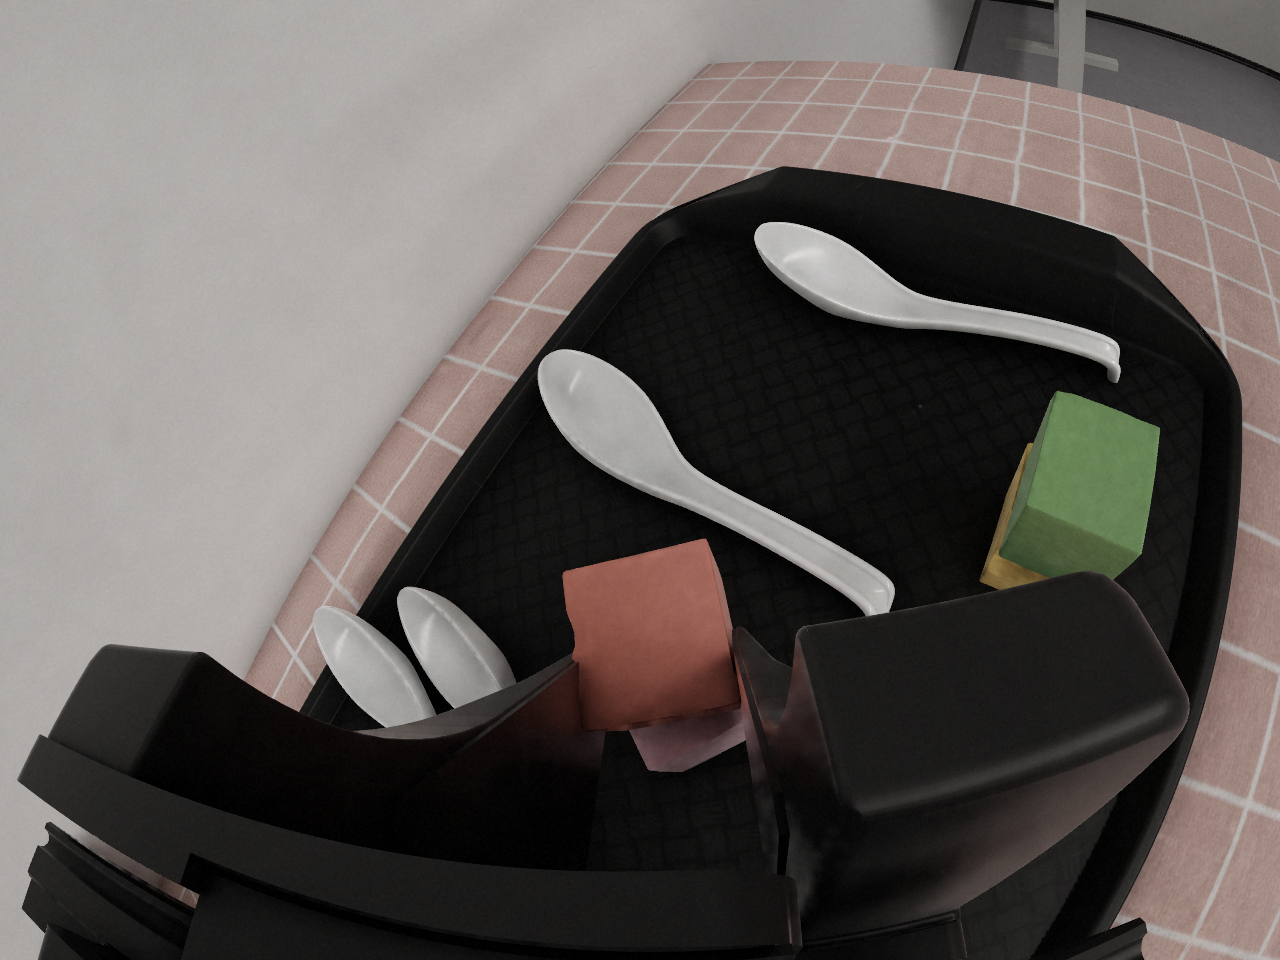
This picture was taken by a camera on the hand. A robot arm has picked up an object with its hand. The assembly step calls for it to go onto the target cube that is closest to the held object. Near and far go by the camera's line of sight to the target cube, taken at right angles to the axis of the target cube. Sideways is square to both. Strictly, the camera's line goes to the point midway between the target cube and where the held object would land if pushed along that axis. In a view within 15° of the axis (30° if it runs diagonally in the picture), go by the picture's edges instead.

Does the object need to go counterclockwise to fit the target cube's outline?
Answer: Yes
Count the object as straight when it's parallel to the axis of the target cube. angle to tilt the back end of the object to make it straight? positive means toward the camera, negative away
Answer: -8°
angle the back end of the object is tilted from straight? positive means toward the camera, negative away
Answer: +8°
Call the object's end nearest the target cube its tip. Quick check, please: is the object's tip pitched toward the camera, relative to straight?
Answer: No
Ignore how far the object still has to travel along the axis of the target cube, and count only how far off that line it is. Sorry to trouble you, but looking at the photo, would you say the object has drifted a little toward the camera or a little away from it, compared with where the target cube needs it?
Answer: away
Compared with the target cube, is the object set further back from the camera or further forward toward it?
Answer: Further back
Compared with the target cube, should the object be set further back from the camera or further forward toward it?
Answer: Further forward
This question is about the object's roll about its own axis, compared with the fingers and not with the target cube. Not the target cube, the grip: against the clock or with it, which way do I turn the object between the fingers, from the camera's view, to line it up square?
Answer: with
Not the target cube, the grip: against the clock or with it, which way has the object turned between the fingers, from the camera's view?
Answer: against
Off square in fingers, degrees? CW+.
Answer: -6°
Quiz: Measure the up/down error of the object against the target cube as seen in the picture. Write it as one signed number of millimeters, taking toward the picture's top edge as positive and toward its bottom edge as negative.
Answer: +8.3 mm
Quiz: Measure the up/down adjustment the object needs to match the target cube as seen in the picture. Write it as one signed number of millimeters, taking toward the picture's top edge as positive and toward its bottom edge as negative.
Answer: -8.3 mm
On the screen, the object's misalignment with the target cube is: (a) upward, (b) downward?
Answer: (a) upward
